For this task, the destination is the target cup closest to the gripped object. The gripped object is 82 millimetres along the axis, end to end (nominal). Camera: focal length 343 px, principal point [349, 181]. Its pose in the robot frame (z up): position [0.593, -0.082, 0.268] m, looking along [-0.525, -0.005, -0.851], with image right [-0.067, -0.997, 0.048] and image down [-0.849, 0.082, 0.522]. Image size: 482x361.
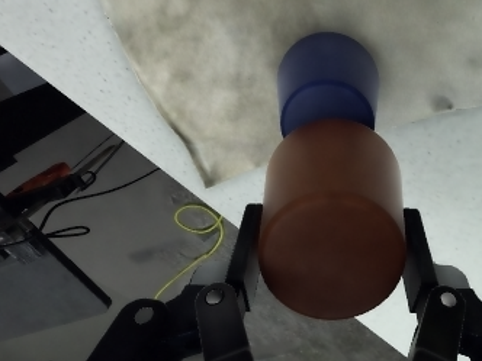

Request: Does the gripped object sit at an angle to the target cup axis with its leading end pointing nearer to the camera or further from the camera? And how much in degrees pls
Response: Further, 12.4 deg
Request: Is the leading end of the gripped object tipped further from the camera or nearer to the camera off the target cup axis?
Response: Further
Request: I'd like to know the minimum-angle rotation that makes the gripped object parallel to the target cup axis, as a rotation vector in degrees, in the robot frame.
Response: [0, -12, 0]
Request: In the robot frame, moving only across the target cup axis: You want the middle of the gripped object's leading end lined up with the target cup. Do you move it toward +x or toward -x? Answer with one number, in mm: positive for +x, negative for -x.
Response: 31.1
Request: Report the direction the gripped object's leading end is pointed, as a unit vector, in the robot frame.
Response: [-0.22, 0.01, -0.98]
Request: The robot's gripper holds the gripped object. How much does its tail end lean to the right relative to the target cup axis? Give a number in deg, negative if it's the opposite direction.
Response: -0.9
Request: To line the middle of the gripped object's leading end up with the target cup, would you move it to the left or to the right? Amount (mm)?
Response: Left, 3.5 mm
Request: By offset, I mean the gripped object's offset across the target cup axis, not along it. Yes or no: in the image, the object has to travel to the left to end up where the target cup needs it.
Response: Yes
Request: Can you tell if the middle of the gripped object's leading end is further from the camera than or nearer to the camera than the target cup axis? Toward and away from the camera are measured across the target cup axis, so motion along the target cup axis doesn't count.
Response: Further
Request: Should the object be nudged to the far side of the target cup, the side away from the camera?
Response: No
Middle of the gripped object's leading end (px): [334, 185]
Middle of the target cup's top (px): [327, 127]
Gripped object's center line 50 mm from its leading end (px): [333, 223]
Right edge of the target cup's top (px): [374, 128]
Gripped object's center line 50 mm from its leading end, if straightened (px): [335, 243]
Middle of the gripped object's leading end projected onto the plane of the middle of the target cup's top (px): [333, 175]
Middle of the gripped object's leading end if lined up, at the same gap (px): [327, 136]
